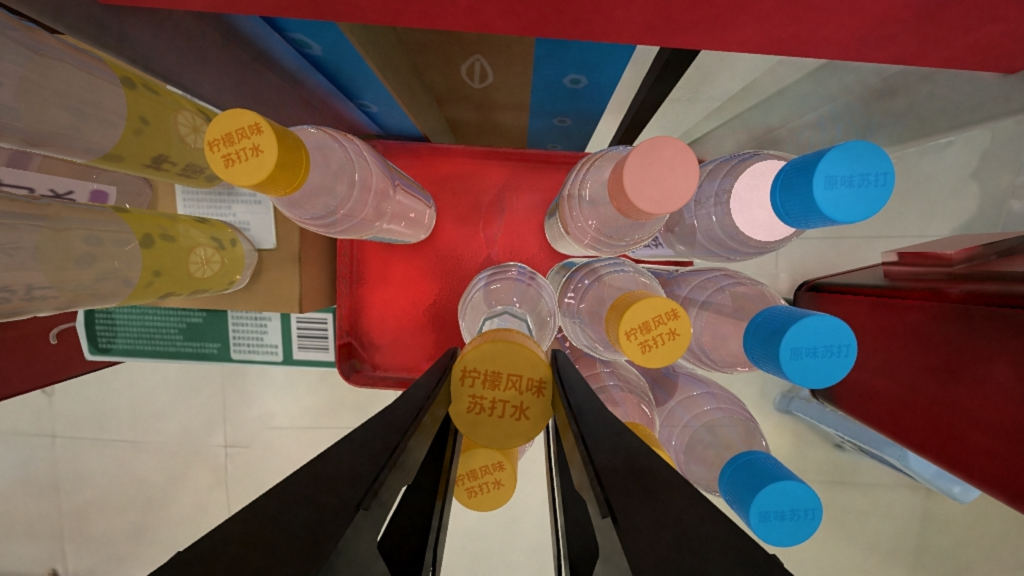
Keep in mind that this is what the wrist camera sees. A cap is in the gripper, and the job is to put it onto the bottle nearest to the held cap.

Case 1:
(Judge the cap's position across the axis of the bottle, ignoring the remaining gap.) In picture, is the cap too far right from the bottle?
Yes
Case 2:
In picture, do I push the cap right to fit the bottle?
No
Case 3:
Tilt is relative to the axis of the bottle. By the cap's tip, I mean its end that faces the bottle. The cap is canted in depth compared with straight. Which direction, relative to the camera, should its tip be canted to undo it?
Toward the camera
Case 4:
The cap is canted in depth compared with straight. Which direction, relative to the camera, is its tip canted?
Away from the camera
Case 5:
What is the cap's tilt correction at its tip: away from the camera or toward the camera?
The tip needs 4.8° toward the camera.
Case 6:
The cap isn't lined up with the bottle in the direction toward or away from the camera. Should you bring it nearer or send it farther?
Nearer
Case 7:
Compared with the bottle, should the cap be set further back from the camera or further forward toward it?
Further forward
